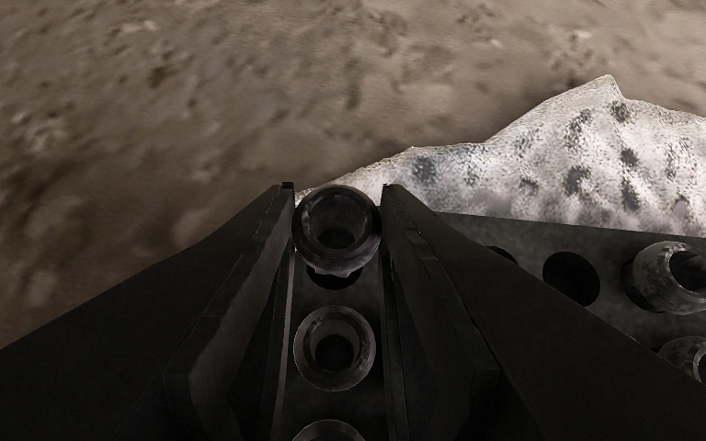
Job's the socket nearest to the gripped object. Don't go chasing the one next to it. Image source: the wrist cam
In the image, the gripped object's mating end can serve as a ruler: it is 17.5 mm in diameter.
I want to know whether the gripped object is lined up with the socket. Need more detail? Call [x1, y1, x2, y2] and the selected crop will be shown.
[220, 180, 380, 340]
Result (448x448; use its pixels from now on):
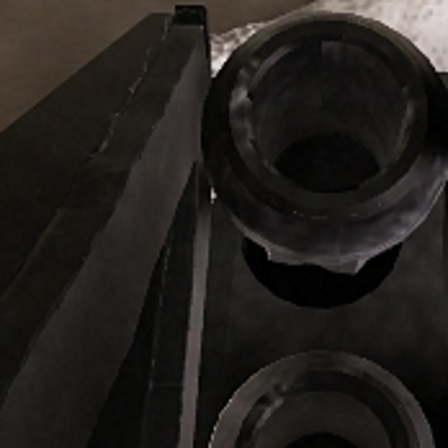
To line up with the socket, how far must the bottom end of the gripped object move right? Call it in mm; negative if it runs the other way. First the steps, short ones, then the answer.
Bottom at [324, 197], socket at [321, 228]
Gap along the axis ≈ 9.7 mm
Pushed straight in, it lands at [323, 228]
Its miss has a component of 1.9 px right
Scale that way ≈ 8.89 px/mm
Offset = 1.9 / 8.89 = 0.2 mm
Answer: -0.2
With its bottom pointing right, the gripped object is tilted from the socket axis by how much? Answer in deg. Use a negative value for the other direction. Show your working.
Bottom at [324, 197]
20 mm back along its center line: [327, 141]
If it were straight, that would be at [329, 118]
The difference has a component of 0.3 px left
At about 11.41 px/mm, that's 0.3 / 11.41 = 0.0 mm
Its top leans asin(0.0 / 20) = 0° that way
Answer: 0
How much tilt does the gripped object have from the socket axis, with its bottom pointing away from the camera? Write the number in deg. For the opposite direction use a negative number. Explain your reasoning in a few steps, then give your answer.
If it were straight, the gripped object would be seen about 21° from end-on
It's seen about 14° from end-on
Its top leans 21 - 14 = 7° closer to the camera, so its bottom points farther from the camera
Answer: 7
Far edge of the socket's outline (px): [325, 152]
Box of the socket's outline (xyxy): [238, 153, 403, 308]
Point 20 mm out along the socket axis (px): [324, 160]
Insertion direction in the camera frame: [-0.06, 0.42, 0.90]
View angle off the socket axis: 19°
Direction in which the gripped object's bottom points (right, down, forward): [-0.05, 0.32, 0.95]
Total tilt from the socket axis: 6°
